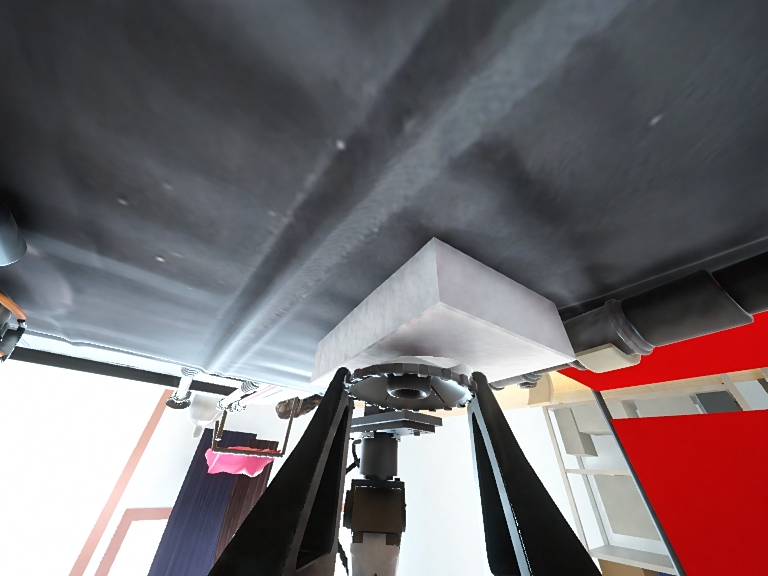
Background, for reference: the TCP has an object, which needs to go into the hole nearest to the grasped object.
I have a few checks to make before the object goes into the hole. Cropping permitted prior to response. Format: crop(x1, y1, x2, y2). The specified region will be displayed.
crop(260, 200, 540, 480)
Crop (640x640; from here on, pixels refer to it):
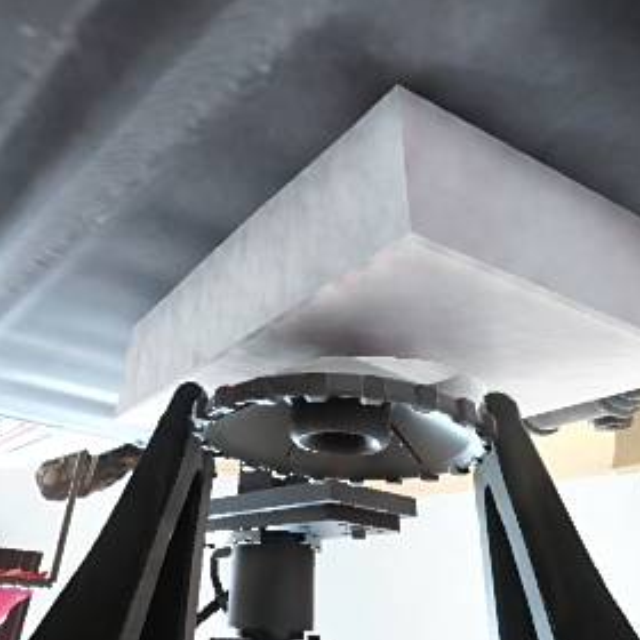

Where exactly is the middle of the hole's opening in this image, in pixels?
(374, 396)

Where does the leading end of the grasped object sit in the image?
(340, 367)

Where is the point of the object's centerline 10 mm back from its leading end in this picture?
(340, 420)

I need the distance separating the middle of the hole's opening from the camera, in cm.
13.7 cm

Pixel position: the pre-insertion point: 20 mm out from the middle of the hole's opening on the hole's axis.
(379, 496)

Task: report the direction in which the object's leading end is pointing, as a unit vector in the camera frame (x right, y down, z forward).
[0.07, -0.79, 0.61]

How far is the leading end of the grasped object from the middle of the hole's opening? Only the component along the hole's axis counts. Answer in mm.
1.2 mm

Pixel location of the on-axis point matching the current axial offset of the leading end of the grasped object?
(375, 401)

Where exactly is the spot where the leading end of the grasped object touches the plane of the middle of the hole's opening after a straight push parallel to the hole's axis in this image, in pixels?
(340, 361)

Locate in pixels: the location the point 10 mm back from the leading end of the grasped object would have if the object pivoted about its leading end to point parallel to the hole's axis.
(341, 421)

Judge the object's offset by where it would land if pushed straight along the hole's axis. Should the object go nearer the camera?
No

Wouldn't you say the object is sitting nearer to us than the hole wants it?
Yes

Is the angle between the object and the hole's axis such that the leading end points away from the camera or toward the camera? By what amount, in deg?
away, 2°

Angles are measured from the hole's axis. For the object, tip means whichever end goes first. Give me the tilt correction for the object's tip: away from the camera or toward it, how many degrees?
Toward the camera, 2°
